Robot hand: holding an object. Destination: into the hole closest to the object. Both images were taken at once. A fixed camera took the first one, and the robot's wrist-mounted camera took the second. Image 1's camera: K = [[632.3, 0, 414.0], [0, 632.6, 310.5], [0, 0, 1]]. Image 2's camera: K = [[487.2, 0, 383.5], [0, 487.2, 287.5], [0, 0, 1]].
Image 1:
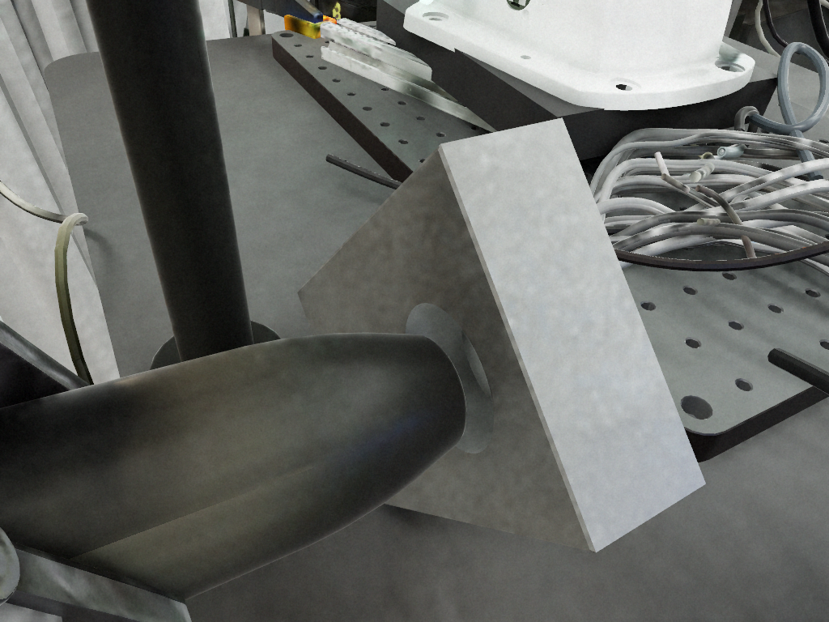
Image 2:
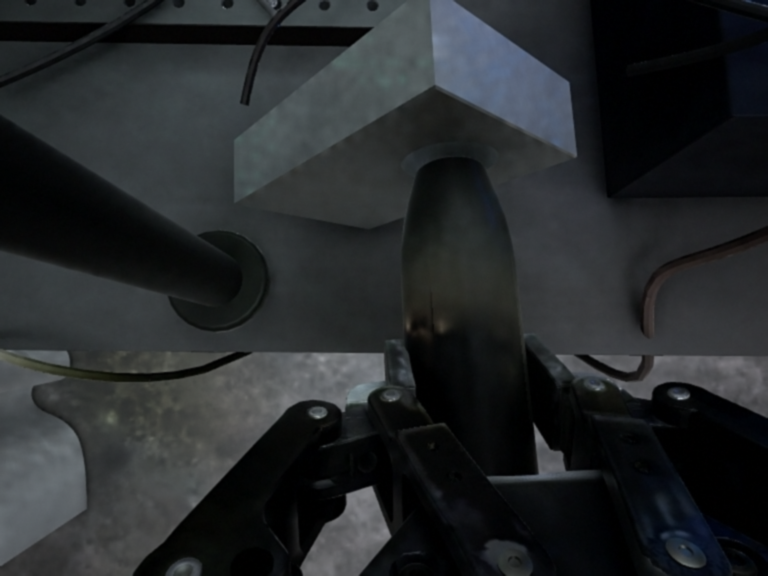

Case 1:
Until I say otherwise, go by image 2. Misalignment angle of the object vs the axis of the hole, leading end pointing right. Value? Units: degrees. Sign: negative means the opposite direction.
-1
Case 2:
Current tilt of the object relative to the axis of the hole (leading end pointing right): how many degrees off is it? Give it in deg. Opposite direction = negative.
-1
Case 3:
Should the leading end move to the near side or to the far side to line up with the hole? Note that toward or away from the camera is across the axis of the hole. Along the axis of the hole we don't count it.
near side
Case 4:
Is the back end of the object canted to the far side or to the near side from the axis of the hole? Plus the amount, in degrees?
near side, 5 deg
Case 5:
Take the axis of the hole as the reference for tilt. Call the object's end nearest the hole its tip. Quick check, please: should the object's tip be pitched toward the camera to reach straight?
Yes
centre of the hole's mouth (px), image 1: (445, 378)
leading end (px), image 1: (436, 389)
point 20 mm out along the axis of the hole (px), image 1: (363, 412)
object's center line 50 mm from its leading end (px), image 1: (203, 469)
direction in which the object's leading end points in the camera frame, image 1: [0.85, -0.22, 0.48]
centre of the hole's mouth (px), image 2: (449, 162)
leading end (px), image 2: (449, 170)
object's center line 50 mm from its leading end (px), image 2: (460, 307)
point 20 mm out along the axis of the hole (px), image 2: (452, 217)
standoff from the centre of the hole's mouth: 2 mm
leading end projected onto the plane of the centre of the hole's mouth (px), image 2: (449, 164)
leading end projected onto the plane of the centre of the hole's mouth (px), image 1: (445, 385)
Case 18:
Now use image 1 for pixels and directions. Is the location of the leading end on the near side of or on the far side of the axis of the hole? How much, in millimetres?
far side, 1 mm
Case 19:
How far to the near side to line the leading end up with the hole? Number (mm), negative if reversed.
1
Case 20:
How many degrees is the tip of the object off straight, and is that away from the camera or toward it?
4°, away from the camera
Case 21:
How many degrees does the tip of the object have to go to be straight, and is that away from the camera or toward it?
4°, toward the camera
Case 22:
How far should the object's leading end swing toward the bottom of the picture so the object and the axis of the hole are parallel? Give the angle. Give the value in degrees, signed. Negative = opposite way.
-3
